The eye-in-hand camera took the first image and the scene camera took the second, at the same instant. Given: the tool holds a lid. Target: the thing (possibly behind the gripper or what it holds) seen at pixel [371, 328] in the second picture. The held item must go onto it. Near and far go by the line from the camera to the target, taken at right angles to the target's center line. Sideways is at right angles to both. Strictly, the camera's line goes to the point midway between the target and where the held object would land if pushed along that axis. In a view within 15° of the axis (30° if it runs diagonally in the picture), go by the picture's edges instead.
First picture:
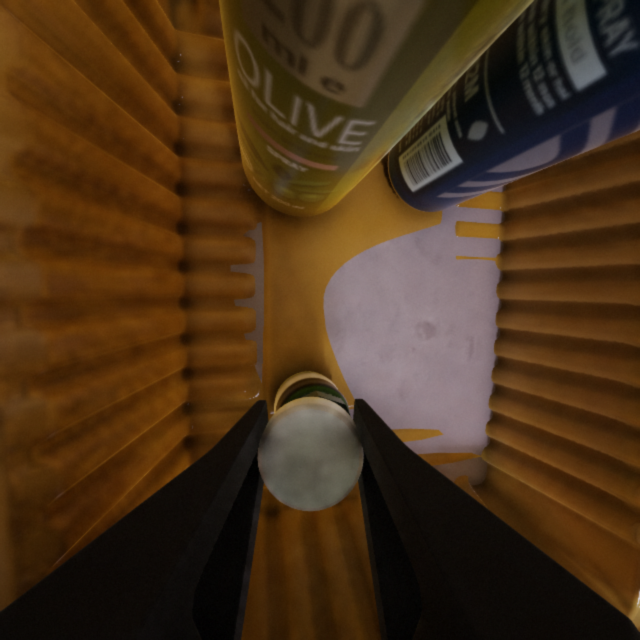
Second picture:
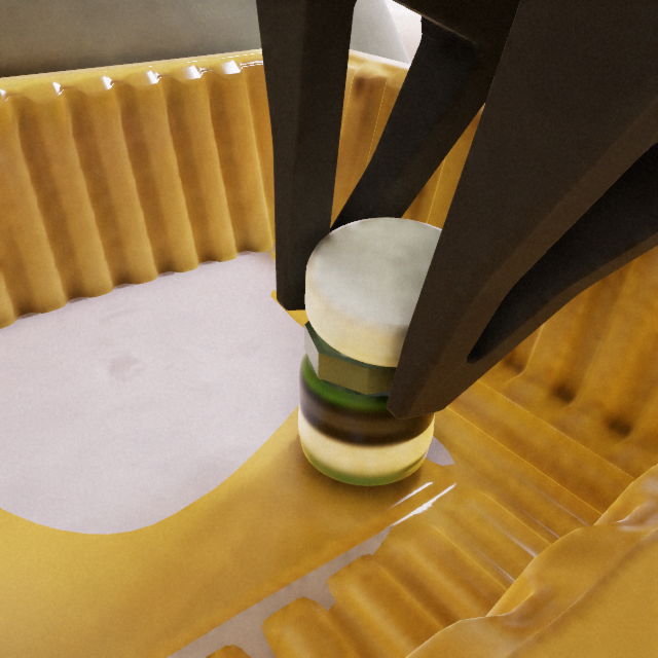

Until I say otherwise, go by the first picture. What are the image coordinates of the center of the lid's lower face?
[311, 446]
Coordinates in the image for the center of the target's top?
[319, 433]
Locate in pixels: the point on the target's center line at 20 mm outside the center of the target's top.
[334, 464]
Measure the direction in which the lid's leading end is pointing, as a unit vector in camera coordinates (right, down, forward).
[-0.02, 0.02, 1.00]
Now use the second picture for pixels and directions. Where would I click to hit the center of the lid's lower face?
[390, 304]
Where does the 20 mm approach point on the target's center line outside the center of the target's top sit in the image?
[376, 238]
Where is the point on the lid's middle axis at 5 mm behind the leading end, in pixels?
[393, 284]
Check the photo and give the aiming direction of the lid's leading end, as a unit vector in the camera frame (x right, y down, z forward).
[-0.04, 0.70, 0.72]
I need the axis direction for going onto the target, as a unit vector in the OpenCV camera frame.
[-0.01, 0.84, 0.54]
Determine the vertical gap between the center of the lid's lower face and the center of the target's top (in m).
0.0079
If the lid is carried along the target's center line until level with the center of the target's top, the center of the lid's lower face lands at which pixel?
[388, 338]
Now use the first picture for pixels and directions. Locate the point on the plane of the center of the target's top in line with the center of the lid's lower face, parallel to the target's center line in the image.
[307, 435]
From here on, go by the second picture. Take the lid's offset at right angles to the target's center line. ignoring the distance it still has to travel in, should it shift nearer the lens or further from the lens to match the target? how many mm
further from the lens, 3.2 mm
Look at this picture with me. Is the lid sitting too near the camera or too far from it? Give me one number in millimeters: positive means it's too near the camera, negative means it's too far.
+3.2 mm
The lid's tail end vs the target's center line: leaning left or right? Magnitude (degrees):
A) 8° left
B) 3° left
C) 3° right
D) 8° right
C
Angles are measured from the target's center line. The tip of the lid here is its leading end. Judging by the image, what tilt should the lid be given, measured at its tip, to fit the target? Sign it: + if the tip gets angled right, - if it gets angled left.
3°
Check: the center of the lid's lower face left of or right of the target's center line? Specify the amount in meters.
0.0034 m right
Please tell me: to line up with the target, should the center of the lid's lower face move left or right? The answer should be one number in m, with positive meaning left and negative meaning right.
0.0034
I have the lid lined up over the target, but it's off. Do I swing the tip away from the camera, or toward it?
Toward the camera.
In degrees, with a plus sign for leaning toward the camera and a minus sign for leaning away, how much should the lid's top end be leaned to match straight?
-13°
